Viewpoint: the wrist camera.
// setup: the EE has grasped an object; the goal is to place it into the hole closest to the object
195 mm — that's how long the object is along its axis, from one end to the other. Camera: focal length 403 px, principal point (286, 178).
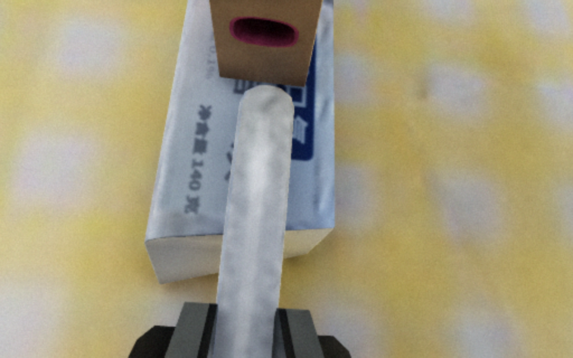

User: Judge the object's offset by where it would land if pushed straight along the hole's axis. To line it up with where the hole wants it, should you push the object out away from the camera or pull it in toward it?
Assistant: Pull in

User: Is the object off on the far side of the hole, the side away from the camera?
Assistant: Yes

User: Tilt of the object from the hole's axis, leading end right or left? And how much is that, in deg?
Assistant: Right, 0.5°

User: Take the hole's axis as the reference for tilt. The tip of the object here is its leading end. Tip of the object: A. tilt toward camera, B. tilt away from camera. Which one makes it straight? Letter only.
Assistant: B

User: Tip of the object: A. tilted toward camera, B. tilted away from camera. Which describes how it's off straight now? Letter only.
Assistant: A

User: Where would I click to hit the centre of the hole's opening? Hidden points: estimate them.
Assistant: (264, 32)

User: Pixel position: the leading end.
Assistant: (269, 86)

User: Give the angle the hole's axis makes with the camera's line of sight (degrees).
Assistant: 49.7°

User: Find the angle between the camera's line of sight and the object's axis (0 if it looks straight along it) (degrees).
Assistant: 61.5°

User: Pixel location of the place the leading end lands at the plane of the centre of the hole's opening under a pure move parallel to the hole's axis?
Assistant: (274, 49)

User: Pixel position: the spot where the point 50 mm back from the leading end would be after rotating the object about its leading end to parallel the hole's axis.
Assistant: (246, 281)

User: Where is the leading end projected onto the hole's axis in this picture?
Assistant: (259, 71)

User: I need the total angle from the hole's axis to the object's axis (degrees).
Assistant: 4.9°
